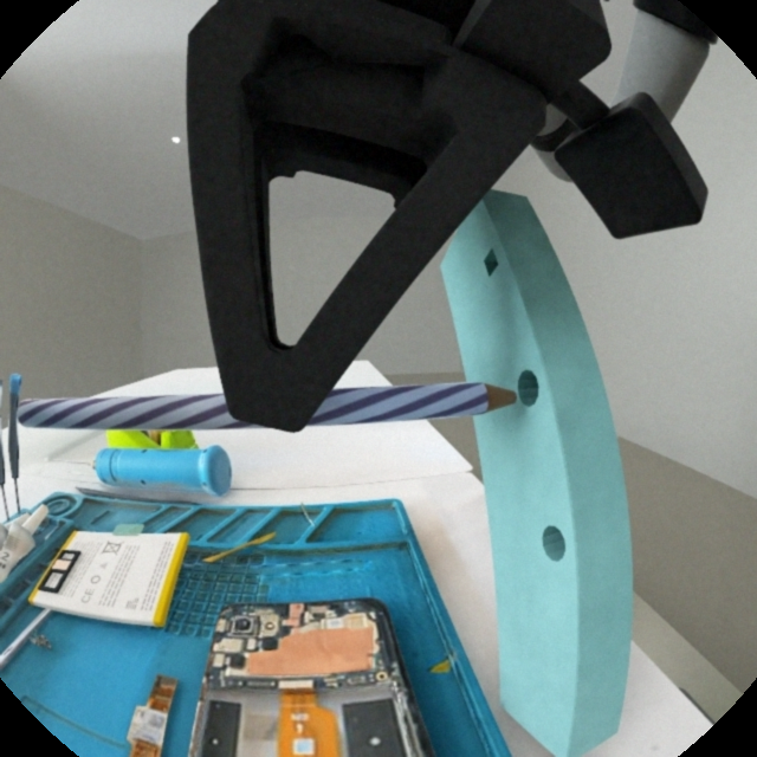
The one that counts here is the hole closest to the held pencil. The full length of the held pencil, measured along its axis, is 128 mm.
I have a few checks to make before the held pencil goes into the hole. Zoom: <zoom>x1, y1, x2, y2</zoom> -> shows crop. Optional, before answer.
<zoom>370, 290, 550, 470</zoom>
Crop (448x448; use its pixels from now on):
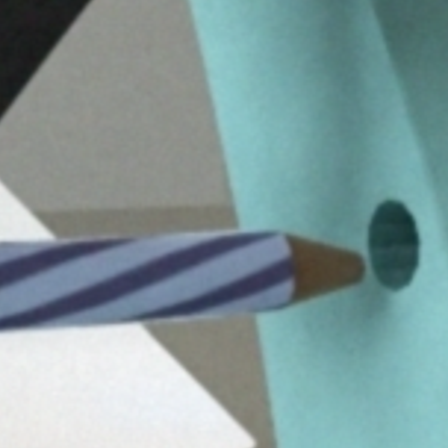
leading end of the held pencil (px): (357, 267)
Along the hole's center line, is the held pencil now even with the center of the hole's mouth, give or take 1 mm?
no
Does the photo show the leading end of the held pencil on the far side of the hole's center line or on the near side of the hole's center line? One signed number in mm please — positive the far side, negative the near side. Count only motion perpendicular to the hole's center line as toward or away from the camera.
0.5
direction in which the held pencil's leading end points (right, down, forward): [0.98, -0.04, 0.18]
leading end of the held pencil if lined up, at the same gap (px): (359, 248)
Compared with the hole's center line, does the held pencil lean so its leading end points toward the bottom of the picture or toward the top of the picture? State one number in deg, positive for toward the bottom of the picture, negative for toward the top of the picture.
1
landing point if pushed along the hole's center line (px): (391, 264)
